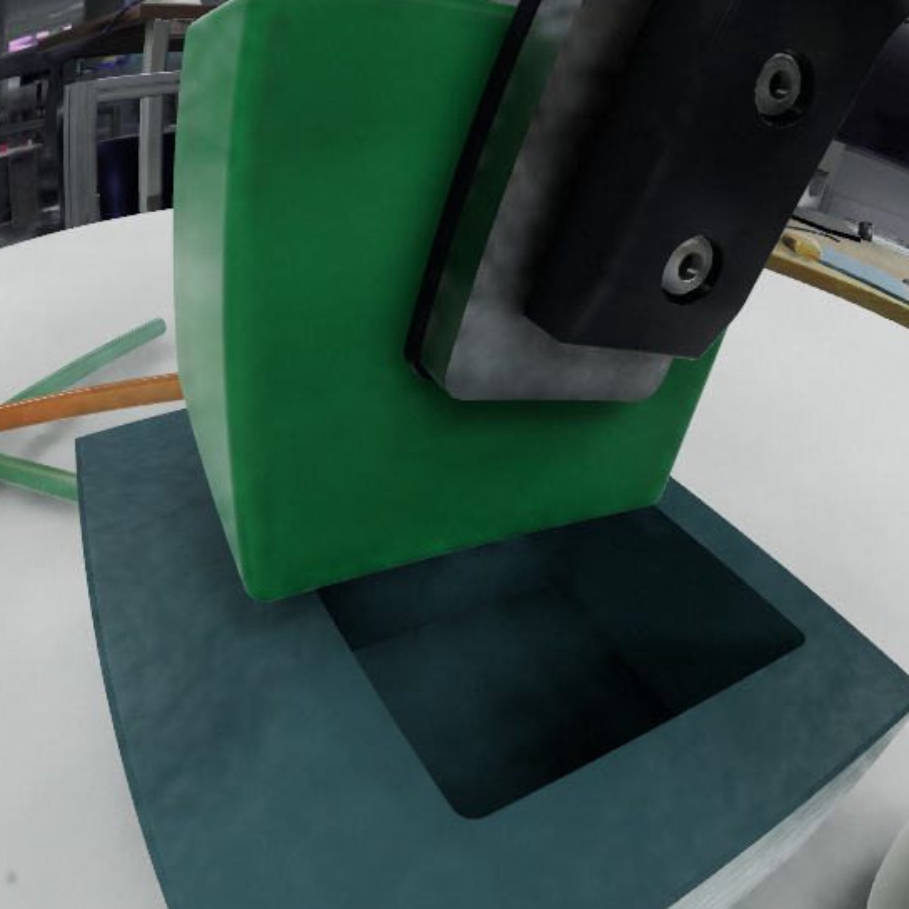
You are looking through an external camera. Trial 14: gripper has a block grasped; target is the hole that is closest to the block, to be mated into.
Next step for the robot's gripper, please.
Tilt the block's rear end 3° left and 3° to the far side, pivoting on its leading end. Move the block 19.7 mm right and 13.2 mm to the near side. Then push it straight in.

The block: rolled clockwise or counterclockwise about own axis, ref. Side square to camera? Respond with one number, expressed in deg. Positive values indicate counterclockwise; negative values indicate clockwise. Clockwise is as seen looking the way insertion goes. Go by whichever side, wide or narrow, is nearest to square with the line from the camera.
25

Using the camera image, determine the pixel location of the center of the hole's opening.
(539, 574)

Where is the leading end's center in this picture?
(396, 432)

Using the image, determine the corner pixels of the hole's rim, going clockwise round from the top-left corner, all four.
(275, 517), (580, 446), (811, 640), (465, 827)

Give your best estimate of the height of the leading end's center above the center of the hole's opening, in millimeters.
10.3 mm

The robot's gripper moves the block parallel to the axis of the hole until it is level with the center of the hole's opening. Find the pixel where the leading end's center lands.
(394, 500)

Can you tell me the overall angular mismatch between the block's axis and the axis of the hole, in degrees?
4°
